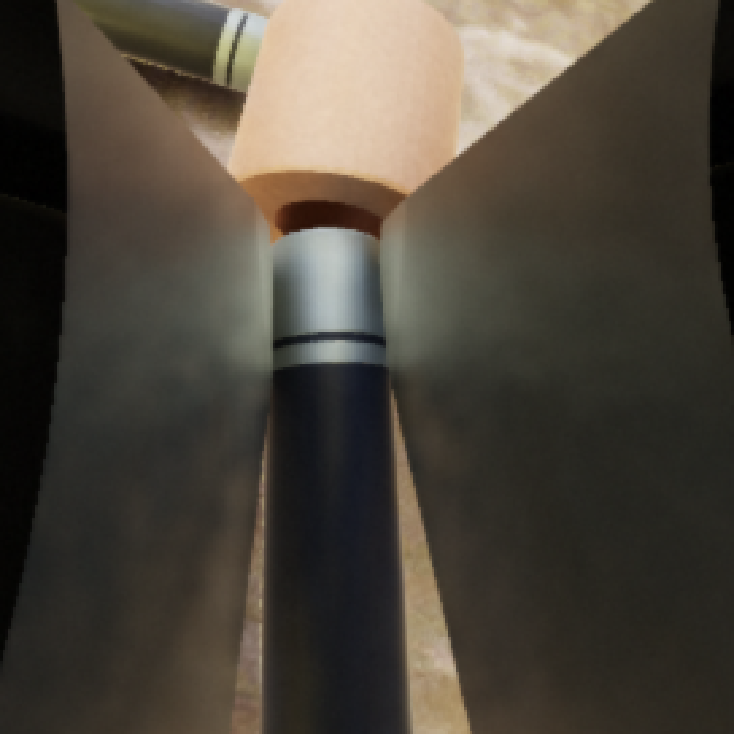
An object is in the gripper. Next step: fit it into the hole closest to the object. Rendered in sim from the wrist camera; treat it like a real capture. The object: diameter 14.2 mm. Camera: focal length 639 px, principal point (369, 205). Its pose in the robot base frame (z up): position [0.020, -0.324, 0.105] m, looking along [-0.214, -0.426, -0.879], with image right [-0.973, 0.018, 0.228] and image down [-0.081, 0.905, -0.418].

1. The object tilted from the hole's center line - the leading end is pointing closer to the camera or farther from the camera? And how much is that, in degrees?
1 degree closer
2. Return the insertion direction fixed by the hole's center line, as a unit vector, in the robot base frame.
[-0.16, -0.99, 0.00]
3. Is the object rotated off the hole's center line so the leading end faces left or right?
left
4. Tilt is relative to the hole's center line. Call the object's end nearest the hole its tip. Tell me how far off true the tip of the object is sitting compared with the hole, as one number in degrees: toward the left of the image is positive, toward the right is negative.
11°
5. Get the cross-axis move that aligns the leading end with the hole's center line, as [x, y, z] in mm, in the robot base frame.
[-0.8, 0.1, -1.5]
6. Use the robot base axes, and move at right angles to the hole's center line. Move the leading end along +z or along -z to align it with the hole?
-z
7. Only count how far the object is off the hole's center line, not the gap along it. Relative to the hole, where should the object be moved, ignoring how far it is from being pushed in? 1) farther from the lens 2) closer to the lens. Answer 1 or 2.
1
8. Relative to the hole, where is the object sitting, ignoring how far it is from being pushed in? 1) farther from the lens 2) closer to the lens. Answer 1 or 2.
2
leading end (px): (326, 240)
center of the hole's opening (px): (333, 229)
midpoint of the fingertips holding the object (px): (320, 259)
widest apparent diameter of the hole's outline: 122 px
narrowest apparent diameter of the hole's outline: 50 px
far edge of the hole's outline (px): (329, 252)
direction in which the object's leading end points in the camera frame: [-0.05, -0.90, 0.43]
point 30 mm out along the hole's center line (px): (288, 483)
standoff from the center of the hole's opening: 2.4 mm
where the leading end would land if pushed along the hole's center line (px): (329, 223)
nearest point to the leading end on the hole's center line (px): (330, 246)
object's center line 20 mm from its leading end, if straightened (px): (296, 407)
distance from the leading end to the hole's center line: 1.8 mm
